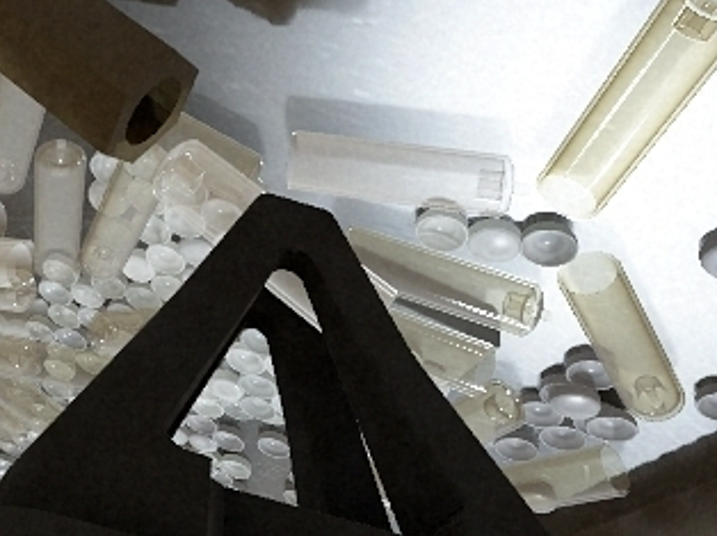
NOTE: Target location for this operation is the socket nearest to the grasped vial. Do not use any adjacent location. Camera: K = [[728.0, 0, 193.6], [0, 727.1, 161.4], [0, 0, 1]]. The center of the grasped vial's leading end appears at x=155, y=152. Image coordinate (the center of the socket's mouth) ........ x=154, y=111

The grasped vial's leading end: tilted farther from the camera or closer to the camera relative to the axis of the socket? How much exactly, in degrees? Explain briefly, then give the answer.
Leading end at x=155, y=152
20 mm back along its center line: x=230, y=211
If it were straight, that would be at x=230, y=210
The difference has a component of 0.1 px farther from the camera
At about 1.24 px/mm, that's 0.1 / 1.24 = 0.1 mm
Its back end leans asin(0.1 / 20) = 0° that way
Answer: 0°
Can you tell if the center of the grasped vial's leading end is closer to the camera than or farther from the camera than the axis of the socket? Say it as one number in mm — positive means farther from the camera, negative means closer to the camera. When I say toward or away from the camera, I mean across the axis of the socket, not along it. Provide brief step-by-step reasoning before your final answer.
Leading end at x=155, y=152, socket at x=154, y=111
Gap along the axis ≈ 4.9 mm
Pushed straight in, it lands at x=137, y=138
Its miss has a component of 3.4 px farther from the camera
Scale that way ≈ 1.94 px/mm
Offset = 3.4 / 1.94 = 1.8 mm
Answer: +1.8
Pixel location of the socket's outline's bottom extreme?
x=128, y=144
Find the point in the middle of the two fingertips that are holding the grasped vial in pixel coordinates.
x=280, y=232
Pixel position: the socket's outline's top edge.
x=179, y=78
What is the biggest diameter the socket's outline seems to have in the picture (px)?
83
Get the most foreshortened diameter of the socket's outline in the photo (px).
33
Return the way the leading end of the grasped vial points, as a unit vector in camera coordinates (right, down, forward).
[-0.75, -0.58, 0.31]
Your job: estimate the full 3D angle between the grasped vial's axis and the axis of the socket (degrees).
0
